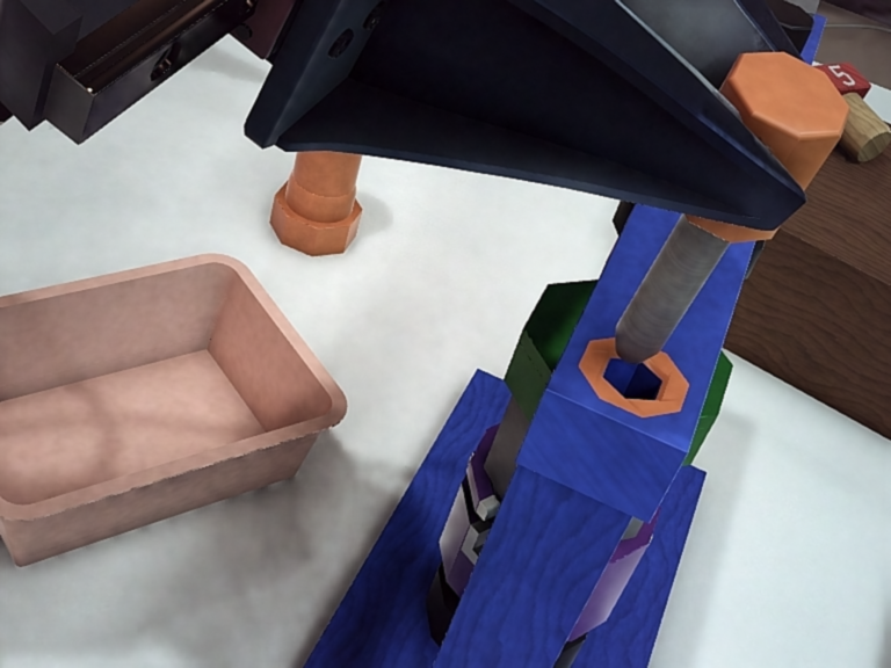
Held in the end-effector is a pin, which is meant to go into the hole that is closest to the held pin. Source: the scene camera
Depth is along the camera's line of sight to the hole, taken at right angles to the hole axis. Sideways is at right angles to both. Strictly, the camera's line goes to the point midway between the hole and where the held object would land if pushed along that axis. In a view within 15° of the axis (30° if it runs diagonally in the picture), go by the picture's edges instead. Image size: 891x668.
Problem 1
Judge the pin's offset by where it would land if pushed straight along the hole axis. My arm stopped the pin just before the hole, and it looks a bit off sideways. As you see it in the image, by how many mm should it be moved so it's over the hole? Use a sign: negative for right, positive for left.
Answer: -2.8 mm

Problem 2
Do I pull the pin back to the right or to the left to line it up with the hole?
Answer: right

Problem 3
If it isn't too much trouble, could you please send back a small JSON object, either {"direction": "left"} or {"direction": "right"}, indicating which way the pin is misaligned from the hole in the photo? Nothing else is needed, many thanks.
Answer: {"direction": "left"}

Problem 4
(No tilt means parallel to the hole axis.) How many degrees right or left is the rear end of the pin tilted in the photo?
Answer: 4.7° right.

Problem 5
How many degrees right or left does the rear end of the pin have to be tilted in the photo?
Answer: 4.7° left.

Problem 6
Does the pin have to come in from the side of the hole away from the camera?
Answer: Yes

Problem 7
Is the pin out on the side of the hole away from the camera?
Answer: Yes

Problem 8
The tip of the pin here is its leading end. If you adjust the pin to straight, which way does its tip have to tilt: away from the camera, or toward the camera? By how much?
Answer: Toward the camera, 8.3 degrees
